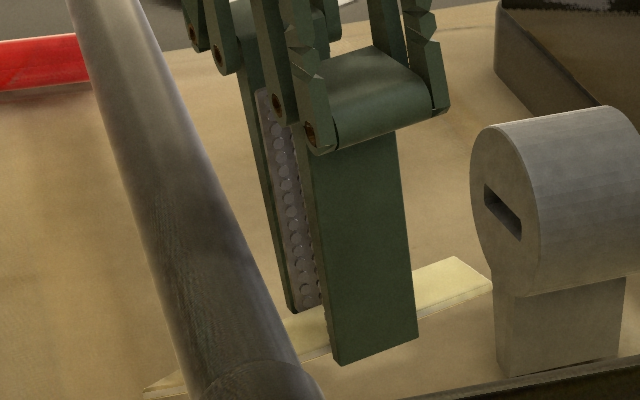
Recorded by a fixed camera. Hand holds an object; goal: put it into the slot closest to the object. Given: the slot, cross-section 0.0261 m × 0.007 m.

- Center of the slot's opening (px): (502, 212)
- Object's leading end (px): (474, 272)
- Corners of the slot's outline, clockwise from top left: (483, 181), (521, 220), (521, 243), (483, 203)
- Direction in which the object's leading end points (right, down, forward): [0.90, -0.31, 0.30]
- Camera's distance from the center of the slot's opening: 43.6 cm
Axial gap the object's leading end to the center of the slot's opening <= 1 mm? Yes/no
No
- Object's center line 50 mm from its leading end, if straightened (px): (303, 306)
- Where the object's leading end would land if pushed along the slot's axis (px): (502, 266)
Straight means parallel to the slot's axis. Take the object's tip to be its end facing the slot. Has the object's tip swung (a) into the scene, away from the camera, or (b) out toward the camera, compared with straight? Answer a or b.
a
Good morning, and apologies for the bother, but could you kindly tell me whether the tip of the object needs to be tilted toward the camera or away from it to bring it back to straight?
Toward
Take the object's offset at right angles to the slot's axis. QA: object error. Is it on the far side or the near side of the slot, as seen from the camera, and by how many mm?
Far side, 7.8 mm
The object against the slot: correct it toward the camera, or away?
toward the camera
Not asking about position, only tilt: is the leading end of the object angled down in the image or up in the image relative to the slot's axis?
Up
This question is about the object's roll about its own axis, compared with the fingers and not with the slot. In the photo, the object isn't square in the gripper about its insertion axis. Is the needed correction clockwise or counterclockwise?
Clockwise
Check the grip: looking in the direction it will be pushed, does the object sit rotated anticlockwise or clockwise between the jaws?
It sits rotated anticlockwise between the jaws.
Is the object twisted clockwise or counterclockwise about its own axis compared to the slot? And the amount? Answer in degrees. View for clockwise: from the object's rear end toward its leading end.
Counterclockwise, 7°
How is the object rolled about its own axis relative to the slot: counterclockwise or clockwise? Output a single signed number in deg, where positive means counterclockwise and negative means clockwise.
7
